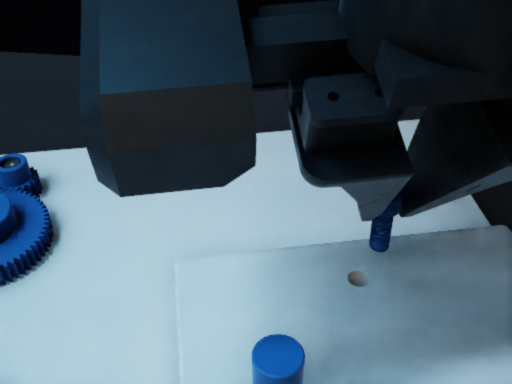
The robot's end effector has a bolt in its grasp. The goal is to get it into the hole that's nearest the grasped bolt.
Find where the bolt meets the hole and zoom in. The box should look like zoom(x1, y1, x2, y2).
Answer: zoom(320, 180, 450, 310)
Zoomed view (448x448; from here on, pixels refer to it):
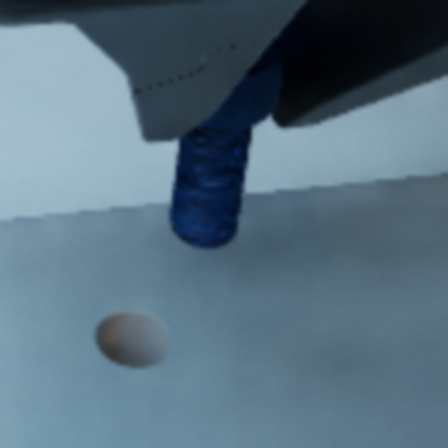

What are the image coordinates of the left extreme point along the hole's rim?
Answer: (96, 331)

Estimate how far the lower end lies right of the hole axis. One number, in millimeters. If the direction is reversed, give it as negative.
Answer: 6.0

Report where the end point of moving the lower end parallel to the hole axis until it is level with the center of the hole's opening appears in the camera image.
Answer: (189, 311)

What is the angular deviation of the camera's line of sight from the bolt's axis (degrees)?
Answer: 47

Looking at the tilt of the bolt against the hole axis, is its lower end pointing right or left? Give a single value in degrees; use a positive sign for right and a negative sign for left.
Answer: 1

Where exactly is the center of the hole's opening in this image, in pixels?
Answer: (134, 338)

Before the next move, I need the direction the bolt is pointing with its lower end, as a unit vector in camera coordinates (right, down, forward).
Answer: [0.03, 0.77, 0.63]

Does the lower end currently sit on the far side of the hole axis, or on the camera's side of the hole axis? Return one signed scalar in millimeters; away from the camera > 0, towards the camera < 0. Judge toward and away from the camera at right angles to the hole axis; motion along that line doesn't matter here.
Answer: 6.0

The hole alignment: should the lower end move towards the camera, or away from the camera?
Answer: towards

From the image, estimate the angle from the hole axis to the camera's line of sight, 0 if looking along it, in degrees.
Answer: 44

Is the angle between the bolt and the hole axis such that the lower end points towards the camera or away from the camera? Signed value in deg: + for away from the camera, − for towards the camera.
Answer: 1
